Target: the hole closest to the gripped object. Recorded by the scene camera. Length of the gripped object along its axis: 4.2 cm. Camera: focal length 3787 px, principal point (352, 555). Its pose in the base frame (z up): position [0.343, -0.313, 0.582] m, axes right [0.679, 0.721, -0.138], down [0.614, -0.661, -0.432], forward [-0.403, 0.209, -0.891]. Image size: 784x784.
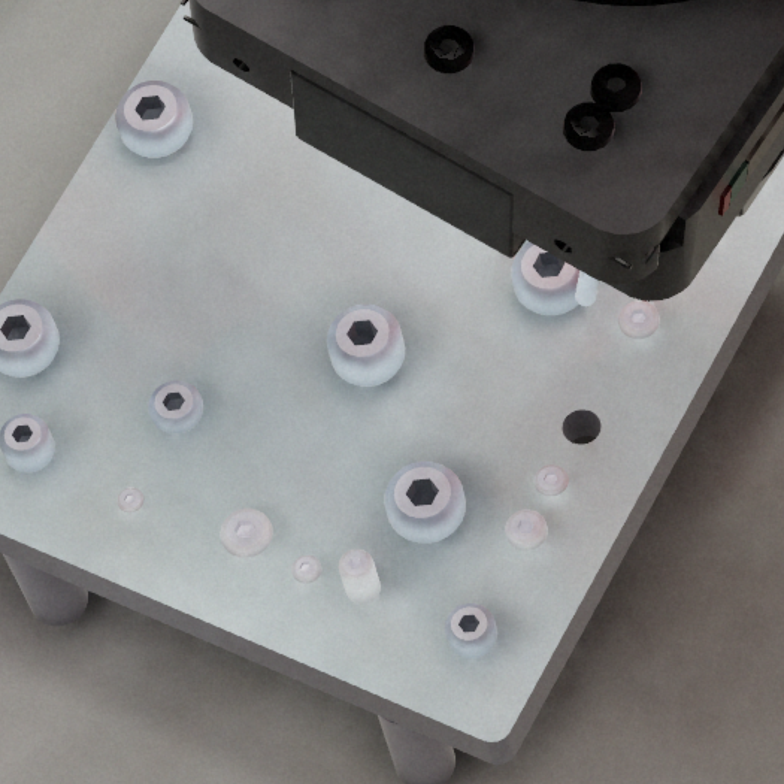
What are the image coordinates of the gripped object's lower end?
(585, 298)
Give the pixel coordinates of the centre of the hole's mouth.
(581, 427)
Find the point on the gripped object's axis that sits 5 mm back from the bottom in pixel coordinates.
(588, 285)
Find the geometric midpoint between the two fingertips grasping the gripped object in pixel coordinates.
(603, 187)
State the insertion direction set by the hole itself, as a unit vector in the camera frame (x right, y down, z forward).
[0.14, 0.43, 0.89]
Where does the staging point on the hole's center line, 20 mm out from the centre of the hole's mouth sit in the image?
(570, 366)
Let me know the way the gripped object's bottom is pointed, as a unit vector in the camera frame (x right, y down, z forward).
[-0.02, 0.33, 0.94]
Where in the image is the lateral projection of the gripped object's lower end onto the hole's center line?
(568, 357)
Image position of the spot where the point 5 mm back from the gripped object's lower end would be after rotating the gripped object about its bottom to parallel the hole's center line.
(582, 282)
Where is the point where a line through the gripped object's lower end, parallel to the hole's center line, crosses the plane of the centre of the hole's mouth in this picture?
(597, 369)
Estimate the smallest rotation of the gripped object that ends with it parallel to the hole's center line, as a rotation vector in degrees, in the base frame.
[2, -11, 0]
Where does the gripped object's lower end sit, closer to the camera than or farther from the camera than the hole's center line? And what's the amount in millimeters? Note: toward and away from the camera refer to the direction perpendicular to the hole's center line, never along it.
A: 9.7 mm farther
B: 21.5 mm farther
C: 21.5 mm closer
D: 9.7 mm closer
A
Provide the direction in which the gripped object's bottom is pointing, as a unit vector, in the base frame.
[-0.19, -0.04, -0.98]
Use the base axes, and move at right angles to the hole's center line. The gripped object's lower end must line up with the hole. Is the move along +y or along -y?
-y
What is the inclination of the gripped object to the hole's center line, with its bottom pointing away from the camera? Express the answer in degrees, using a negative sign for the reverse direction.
8
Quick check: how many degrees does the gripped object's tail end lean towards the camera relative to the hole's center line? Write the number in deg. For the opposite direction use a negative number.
8
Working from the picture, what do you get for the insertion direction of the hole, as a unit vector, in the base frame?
[0.00, 0.00, -1.00]
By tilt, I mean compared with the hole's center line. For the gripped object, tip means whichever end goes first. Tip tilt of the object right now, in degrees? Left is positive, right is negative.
+8°
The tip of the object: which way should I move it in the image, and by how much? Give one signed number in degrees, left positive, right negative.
-8°
